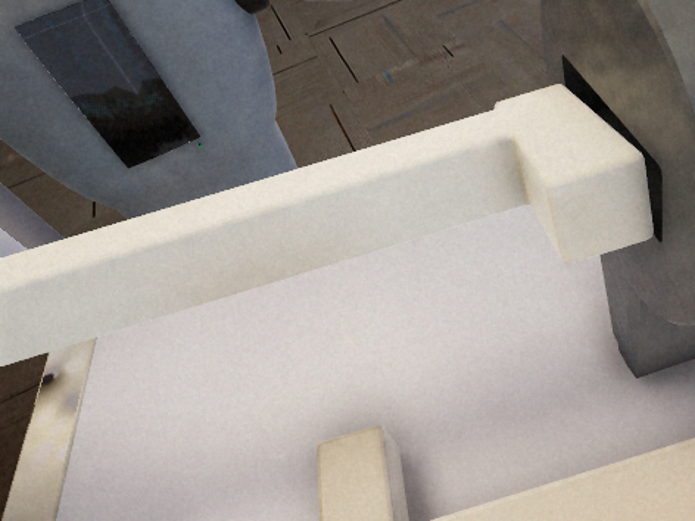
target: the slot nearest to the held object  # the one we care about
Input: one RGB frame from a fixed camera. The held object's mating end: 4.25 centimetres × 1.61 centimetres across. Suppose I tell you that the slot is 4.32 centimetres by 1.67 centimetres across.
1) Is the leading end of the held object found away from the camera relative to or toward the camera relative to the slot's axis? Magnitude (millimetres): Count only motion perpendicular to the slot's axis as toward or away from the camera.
away, 1.8 mm
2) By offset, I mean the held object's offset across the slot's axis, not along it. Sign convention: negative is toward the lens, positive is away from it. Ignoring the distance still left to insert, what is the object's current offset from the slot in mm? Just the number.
1.8
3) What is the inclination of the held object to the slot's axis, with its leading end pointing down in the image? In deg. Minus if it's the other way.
1
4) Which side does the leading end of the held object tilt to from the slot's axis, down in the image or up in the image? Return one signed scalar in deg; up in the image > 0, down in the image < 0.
-1
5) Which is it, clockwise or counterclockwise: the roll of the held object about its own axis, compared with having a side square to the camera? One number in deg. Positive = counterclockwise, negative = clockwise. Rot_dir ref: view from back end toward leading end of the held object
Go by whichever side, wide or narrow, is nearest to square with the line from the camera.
-27
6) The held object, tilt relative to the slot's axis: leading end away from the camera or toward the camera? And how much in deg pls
toward, 1 degree
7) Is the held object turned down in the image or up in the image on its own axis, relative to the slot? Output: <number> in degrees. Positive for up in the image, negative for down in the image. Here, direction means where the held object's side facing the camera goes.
12
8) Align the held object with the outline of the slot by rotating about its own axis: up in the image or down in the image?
down
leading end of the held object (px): (602, 149)
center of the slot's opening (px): (606, 138)
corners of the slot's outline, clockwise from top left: (561, 52), (662, 168), (662, 245), (569, 118)
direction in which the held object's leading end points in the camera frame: [0.96, -0.29, 0.03]
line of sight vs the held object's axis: 75 degrees
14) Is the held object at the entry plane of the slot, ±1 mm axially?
yes
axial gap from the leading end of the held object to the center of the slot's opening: 0.7 mm
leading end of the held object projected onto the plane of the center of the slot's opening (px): (606, 147)
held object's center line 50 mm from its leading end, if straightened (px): (350, 229)
